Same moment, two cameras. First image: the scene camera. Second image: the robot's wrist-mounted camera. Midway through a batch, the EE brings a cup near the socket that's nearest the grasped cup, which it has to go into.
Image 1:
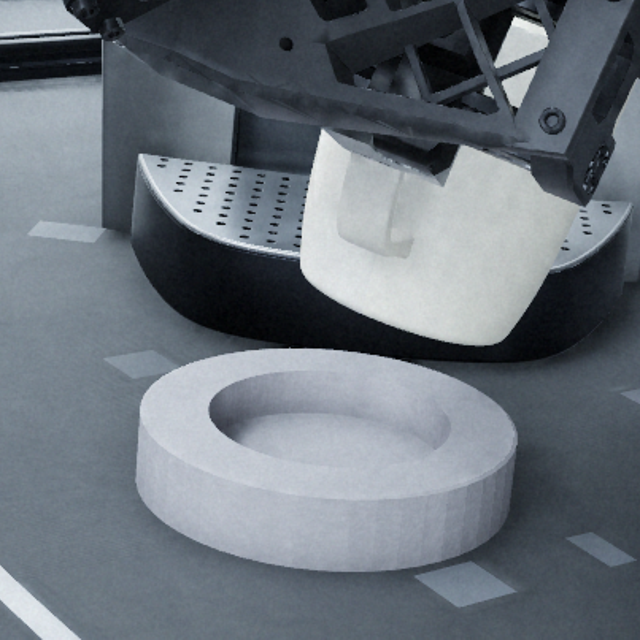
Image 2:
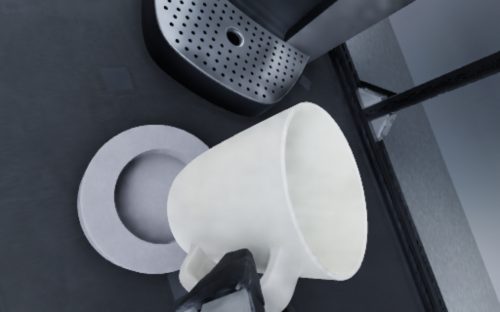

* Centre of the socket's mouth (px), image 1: (330, 416)
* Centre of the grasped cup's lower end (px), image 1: (401, 306)
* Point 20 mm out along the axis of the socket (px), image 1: (336, 352)
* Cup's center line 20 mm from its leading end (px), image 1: (424, 239)
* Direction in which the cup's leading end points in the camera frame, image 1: [-0.33, 0.92, 0.19]
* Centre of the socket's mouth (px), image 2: (166, 194)
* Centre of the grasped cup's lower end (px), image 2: (206, 209)
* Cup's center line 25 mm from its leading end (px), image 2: (234, 204)
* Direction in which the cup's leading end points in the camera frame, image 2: [-0.76, 0.25, 0.61]
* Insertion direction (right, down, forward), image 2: [-0.56, 0.24, 0.79]
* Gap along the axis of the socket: 39.4 mm
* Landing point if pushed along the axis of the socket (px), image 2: (182, 214)
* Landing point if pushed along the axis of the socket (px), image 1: (388, 436)

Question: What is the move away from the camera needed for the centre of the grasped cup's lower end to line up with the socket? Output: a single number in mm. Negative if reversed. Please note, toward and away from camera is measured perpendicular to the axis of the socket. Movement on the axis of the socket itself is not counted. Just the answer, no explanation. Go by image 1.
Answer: 10.1

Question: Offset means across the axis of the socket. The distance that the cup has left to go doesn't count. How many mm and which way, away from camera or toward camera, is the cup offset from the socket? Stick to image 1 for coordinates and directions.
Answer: 10.1 mm toward the camera.

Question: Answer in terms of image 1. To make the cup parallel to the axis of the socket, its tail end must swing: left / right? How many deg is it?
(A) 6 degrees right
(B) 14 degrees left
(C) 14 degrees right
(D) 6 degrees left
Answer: B

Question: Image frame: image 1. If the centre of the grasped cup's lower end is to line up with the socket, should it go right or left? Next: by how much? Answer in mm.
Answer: 17.0 mm left

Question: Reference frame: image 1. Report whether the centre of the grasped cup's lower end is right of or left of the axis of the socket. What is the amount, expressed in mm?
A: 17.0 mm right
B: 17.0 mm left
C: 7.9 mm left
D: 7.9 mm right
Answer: A

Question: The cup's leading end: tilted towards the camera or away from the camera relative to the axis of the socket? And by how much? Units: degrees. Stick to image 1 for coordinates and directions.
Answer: 7 degrees towards

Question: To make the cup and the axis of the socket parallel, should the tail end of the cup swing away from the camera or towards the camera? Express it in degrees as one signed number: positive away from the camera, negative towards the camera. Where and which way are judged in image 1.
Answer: -7
